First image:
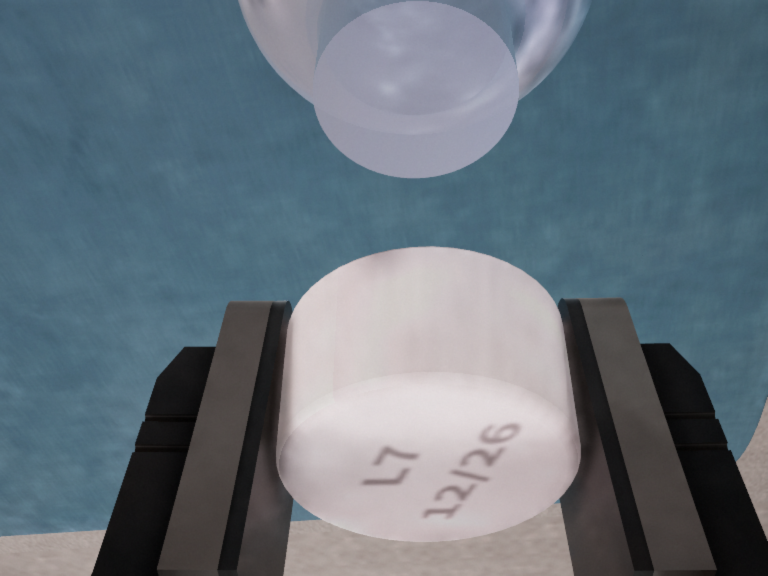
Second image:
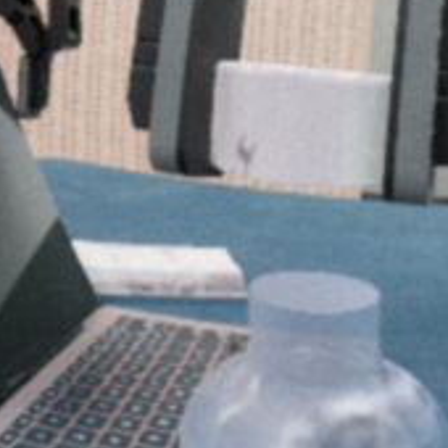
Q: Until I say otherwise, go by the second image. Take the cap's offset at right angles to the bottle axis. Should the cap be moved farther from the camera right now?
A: Yes
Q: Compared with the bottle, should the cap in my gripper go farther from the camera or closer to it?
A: It should go farther from the camera.
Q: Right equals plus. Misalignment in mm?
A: -2.8 mm
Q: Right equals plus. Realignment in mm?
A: 2.8 mm
